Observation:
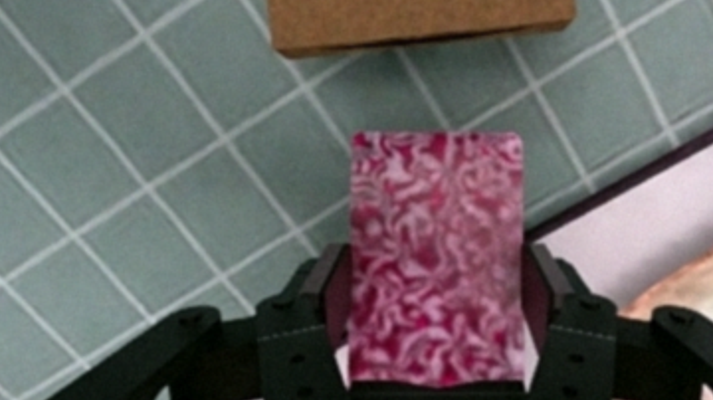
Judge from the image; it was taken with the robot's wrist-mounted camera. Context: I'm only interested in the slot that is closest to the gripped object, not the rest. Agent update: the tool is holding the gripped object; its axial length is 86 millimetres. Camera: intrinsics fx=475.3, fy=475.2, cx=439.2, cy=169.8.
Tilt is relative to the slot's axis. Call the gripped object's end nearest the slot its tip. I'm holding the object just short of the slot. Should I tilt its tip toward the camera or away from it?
Toward the camera.
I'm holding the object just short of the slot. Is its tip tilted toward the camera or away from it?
Away from the camera.
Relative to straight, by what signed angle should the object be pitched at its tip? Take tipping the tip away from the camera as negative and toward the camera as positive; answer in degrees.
+4°
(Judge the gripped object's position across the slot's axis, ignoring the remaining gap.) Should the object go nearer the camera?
Yes
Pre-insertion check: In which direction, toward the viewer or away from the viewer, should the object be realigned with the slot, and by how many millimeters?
Toward the viewer, 21.4 mm
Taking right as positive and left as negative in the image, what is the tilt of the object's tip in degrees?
6°
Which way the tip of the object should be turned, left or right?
It should be turned to the left.
